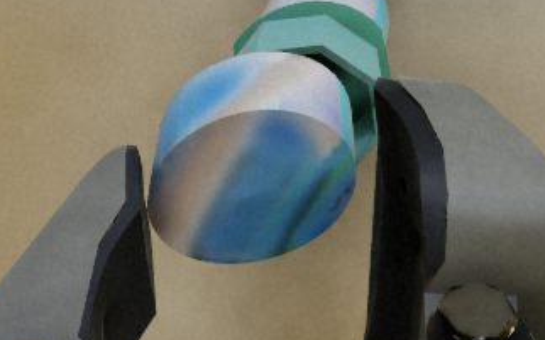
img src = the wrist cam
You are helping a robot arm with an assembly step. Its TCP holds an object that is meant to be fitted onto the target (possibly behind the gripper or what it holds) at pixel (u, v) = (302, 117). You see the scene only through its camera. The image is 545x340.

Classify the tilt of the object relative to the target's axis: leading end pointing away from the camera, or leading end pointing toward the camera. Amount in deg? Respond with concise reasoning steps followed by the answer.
Leading end at (255, 129)
10 mm back along its center line: (255, 173)
If it were straight, that would be at (246, 165)
The difference has a component of 7.6 px away from the camera
At about 5.41 px/mm, that's 7.6 / 5.41 = 1.4 mm
Its rear end leans asin(1.4 / 10) = 8° that way, so its leading end points toward the camera
Final answer: Toward, 8°

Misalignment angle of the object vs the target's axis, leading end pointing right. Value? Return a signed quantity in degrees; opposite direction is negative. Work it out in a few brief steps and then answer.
Leading end at (255, 129)
10 mm back along its center line: (255, 173)
If it were straight, that would be at (246, 165)
The difference has a component of 11.0 px right
At about 6.62 px/mm, that's 11.0 / 6.62 = 1.7 mm
Its rear end leans asin(1.7 / 10) = 10° that way, so its leading end points left
Final answer: -10

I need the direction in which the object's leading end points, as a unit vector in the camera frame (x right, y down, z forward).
[-0.11, -0.58, 0.81]

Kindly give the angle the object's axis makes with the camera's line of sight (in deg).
43°

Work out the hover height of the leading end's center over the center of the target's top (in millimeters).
4.6 mm

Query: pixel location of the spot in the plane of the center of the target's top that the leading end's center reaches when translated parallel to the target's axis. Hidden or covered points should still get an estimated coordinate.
(258, 113)
